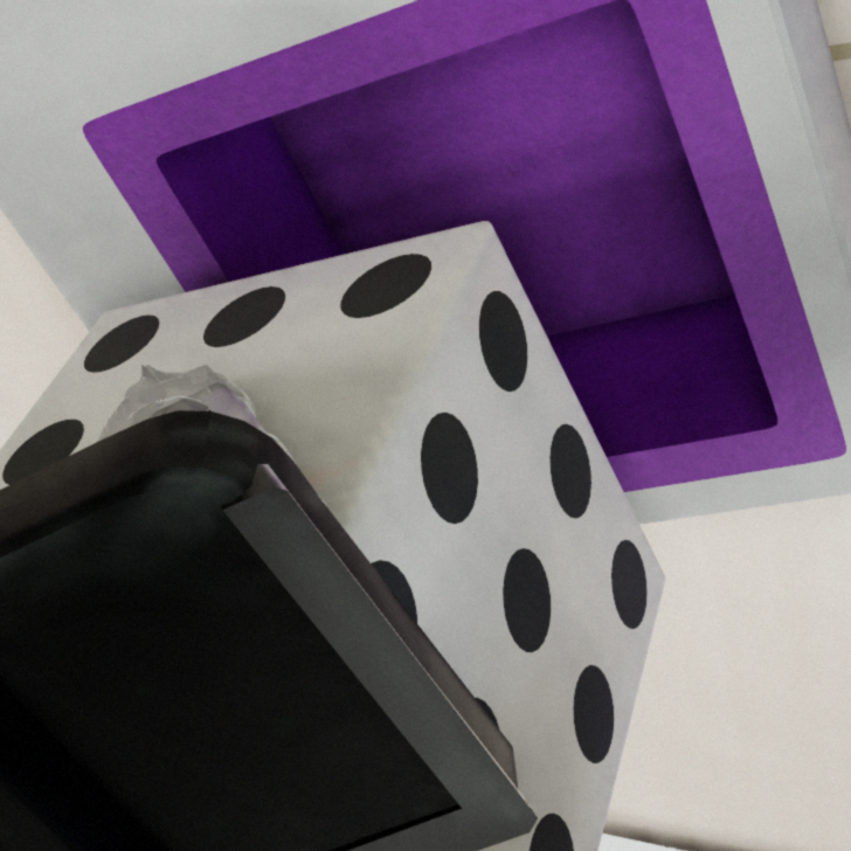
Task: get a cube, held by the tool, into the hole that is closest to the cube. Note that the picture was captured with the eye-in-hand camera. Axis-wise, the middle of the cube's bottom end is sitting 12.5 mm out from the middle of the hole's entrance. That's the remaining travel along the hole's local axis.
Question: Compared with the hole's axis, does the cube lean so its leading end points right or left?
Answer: Right
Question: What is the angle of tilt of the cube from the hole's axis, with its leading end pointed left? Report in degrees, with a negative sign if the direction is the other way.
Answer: -6
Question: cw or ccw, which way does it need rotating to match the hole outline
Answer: cw
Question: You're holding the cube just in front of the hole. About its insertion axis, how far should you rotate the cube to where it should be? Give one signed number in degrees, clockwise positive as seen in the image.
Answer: +2°
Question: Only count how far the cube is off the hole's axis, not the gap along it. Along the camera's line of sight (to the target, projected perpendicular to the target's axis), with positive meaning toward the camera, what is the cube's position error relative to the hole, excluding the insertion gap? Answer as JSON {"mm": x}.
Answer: {"mm": -17}
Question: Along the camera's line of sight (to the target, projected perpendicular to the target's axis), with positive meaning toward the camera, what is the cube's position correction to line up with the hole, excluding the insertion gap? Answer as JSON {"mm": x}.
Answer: {"mm": 17}
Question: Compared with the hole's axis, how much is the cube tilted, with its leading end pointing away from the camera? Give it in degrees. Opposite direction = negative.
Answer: -3
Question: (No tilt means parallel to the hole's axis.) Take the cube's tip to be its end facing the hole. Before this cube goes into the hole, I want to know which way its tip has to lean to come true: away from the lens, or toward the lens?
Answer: Away from the lens
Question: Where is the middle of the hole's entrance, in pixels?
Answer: (472,294)
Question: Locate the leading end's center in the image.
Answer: (385,442)
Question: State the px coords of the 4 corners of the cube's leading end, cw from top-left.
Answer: (102,308), (491,213), (670,577), (311,599)
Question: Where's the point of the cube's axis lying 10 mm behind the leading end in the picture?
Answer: (358,497)
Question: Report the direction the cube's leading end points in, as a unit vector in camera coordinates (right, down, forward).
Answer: [0.33, -0.68, 0.65]
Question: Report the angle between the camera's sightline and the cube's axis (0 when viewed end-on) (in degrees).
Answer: 49 deg
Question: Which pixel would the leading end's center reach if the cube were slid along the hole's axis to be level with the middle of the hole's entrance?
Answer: (406,378)
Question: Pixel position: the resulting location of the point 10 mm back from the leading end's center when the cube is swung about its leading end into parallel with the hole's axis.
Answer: (367,497)
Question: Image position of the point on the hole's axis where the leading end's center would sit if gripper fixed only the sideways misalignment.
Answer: (453,358)
